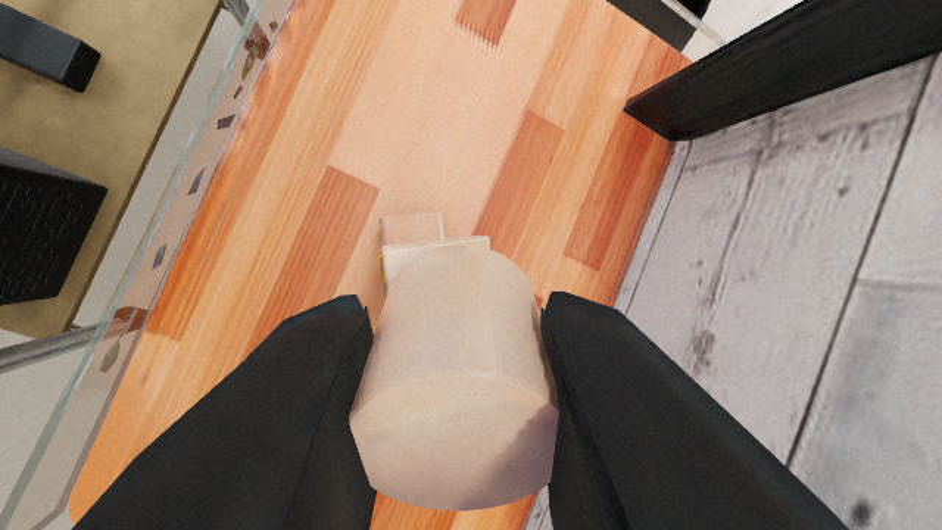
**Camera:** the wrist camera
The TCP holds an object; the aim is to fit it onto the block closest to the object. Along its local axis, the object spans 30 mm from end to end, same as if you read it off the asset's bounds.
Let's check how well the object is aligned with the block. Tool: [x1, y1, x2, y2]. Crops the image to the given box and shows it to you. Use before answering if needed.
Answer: [220, 130, 600, 510]
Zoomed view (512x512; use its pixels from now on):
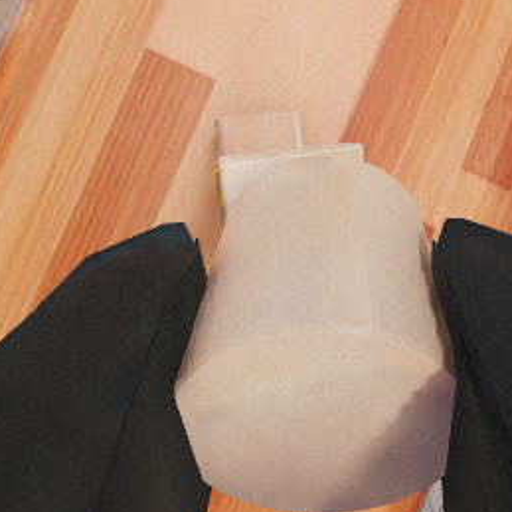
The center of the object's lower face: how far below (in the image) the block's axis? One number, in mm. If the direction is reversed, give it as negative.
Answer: -1
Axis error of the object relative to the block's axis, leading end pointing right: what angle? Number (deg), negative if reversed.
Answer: 10.6
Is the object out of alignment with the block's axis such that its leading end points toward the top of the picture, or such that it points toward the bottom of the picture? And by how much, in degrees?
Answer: 27.8 degrees up
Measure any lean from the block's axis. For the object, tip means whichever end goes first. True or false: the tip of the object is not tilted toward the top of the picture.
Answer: False
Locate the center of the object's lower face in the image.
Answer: (324, 240)
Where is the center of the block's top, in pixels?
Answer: (300, 221)
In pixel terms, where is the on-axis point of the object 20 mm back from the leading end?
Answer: (323, 350)
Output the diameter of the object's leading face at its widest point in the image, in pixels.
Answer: 197
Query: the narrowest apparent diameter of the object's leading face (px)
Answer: 159
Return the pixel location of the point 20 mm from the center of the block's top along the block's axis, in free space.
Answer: (318, 237)
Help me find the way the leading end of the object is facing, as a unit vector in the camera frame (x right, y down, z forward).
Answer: [-0.01, -0.51, 0.86]
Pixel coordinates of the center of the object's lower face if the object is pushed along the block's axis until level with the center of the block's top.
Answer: (298, 218)
